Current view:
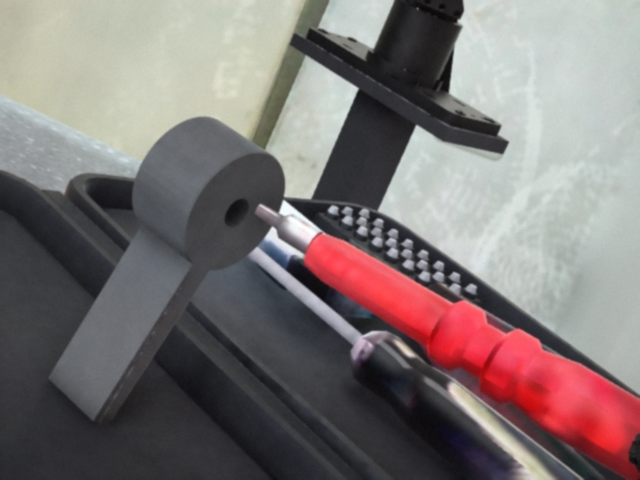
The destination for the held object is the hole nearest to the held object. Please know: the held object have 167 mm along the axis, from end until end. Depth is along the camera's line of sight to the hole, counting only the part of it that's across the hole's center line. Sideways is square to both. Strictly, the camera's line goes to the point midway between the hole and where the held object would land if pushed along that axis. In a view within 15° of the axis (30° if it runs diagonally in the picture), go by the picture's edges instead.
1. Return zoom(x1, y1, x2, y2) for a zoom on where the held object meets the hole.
zoom(180, 120, 350, 290)
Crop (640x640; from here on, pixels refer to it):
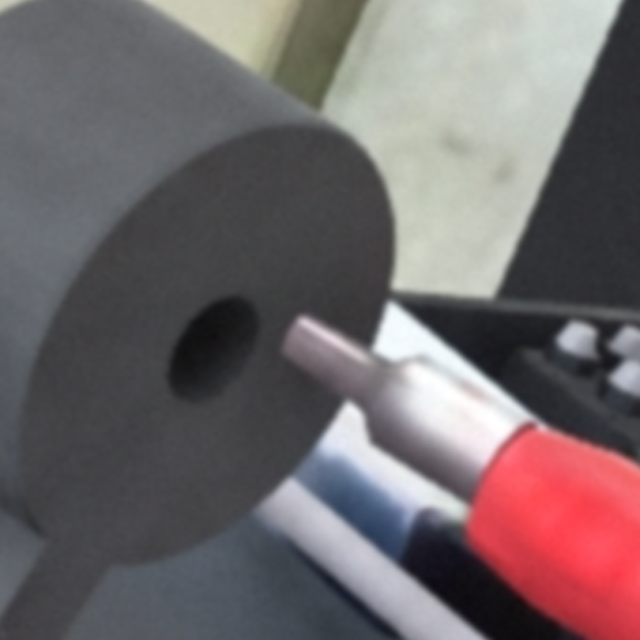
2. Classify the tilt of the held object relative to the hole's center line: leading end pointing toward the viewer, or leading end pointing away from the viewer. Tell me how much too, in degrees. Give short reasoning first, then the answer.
Leading end at [296, 336]
20 mm back along its center line: [553, 488]
If it were straight, that would be at [520, 492]
The difference has a component of 30.9 px away from the viewer
At about 8.55 px/mm, that's 30.9 / 8.55 = 3.6 mm
Its rear end leans asin(3.6 / 20) = 10° that way, so its leading end points toward the viewer
Answer: toward, 10°
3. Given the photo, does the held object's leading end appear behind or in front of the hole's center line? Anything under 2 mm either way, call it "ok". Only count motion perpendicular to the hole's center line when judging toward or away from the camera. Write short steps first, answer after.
Leading end at [296, 336], hole at [213, 349]
Gap along the axis ≈ 3.5 mm
Pushed straight in, it lands at [258, 309]
Its miss has a component of 13.7 px away from the viewer
Scale that way ≈ 9.32 px/mm
Offset = 13.7 / 9.32 = 1.5 mm
Answer: ok
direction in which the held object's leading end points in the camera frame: [-0.80, -0.48, 0.36]
